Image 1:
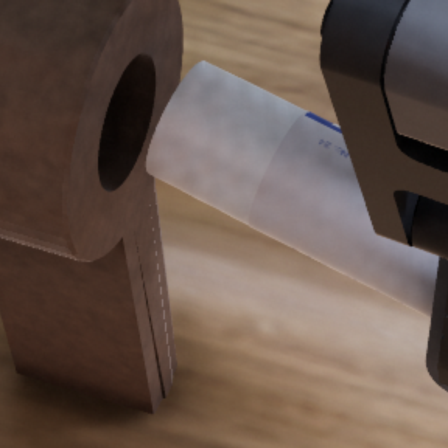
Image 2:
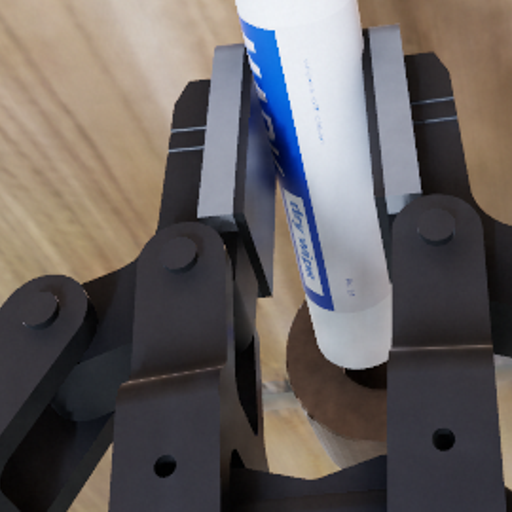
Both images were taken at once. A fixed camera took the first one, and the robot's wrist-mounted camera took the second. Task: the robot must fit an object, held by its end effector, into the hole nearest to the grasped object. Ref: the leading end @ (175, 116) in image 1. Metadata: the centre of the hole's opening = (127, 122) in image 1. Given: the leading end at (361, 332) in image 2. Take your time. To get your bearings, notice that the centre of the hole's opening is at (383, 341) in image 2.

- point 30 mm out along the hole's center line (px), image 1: (324, 178)
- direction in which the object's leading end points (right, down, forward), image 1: [-0.89, -0.45, 0.07]
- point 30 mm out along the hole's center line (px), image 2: (357, 265)
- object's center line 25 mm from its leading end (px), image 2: (344, 245)
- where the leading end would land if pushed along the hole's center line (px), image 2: (366, 345)
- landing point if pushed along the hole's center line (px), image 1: (137, 105)

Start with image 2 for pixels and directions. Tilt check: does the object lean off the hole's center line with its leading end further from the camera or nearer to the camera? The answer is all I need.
nearer

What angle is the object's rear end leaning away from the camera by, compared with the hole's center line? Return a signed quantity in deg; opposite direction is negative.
10

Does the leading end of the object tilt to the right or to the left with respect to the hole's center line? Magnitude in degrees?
6° left

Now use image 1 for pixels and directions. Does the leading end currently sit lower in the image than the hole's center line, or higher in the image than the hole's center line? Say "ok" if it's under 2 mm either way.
higher

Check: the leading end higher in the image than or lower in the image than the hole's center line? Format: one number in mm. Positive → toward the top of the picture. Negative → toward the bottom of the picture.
2.7

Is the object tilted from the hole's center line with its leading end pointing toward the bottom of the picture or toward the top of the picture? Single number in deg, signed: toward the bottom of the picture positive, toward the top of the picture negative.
-11
